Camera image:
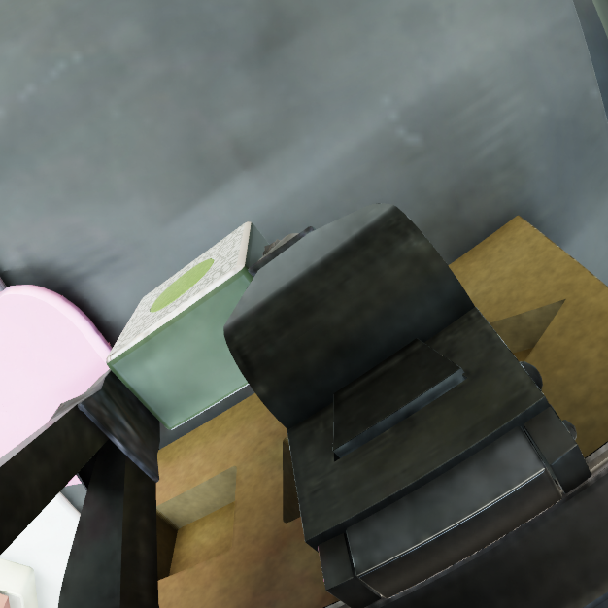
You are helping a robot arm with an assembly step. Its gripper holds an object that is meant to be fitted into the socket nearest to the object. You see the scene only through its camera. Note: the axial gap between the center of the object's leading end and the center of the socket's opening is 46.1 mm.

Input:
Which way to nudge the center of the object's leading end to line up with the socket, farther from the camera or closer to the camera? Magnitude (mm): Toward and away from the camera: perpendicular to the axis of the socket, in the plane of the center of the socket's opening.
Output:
8.5 mm farther

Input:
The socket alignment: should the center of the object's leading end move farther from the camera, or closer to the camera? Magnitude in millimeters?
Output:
8.5 mm farther

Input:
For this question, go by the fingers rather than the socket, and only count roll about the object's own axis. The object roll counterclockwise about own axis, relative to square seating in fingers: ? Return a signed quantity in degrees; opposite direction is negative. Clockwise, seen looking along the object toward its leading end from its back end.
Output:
-1.2

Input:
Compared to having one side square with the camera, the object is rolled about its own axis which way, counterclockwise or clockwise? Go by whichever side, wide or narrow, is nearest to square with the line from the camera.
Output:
clockwise

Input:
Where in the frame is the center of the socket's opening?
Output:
(337, 448)

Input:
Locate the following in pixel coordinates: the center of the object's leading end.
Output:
(238, 350)

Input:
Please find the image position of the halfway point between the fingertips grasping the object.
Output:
(204, 311)

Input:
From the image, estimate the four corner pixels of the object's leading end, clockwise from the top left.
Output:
(186, 351), (298, 276), (310, 348), (168, 434)

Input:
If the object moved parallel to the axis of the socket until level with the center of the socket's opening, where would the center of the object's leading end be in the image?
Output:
(343, 466)

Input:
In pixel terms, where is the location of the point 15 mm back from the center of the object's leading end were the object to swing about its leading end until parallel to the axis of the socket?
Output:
(198, 305)

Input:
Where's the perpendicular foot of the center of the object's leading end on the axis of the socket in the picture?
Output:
(236, 335)

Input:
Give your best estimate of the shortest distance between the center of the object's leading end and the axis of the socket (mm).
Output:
8.8
